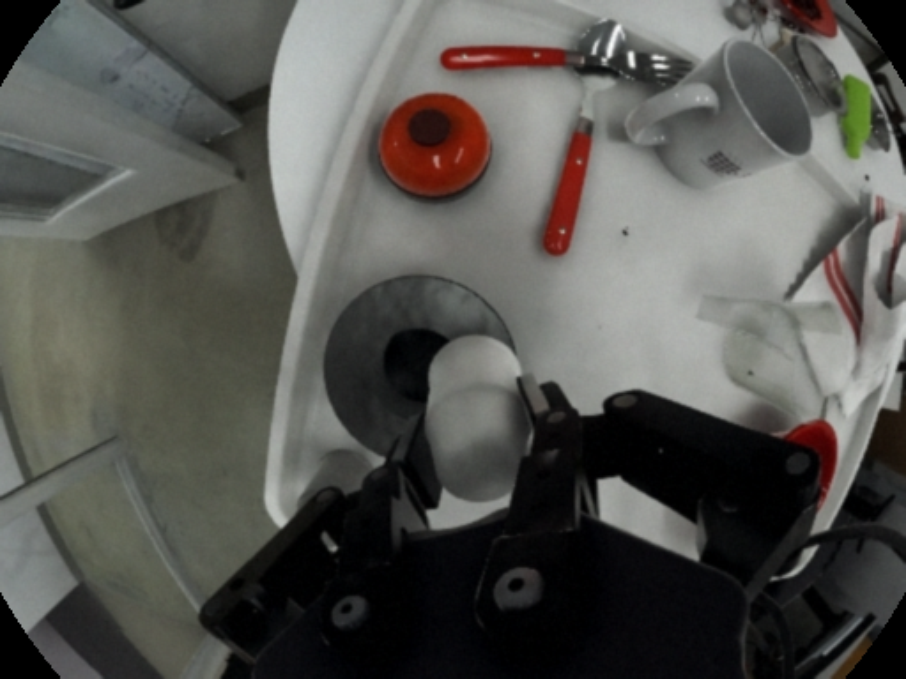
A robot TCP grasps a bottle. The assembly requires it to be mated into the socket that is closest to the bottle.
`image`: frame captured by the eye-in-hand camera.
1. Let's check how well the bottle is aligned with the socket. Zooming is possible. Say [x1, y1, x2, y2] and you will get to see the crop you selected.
[310, 210, 680, 580]
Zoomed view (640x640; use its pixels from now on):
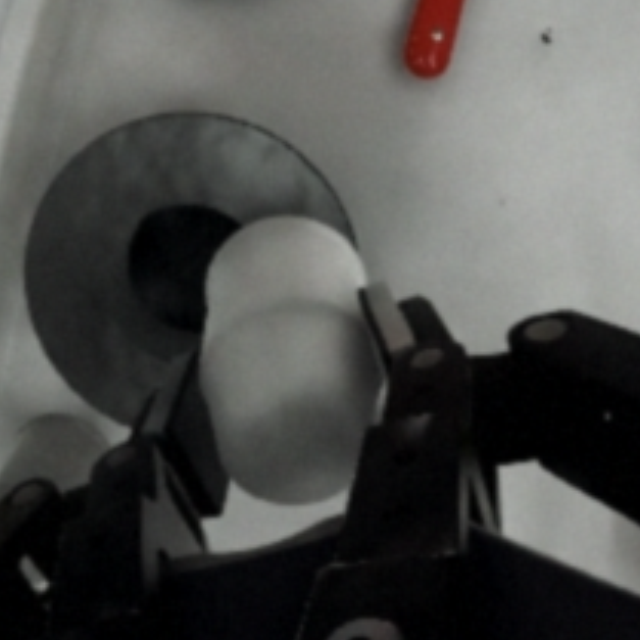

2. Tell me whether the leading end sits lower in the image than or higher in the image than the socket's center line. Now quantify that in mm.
1 mm higher

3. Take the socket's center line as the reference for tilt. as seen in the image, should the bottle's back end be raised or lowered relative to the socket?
it should be raised.

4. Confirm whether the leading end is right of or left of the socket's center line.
right

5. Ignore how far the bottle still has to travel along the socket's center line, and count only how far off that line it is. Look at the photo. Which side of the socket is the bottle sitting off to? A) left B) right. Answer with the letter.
B

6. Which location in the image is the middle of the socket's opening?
(187, 287)

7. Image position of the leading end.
(286, 290)

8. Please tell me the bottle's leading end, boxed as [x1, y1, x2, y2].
[207, 214, 365, 358]

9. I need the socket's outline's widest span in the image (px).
166

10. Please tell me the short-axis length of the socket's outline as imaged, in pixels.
159

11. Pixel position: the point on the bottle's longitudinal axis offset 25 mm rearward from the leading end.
(289, 335)

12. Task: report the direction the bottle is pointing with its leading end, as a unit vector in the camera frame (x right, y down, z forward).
[0.03, -0.33, 0.94]

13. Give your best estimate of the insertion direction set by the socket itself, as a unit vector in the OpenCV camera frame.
[0.01, -0.14, 0.99]

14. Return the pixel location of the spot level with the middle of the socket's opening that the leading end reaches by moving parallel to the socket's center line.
(285, 285)

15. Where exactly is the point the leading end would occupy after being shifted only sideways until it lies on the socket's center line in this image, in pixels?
(185, 292)
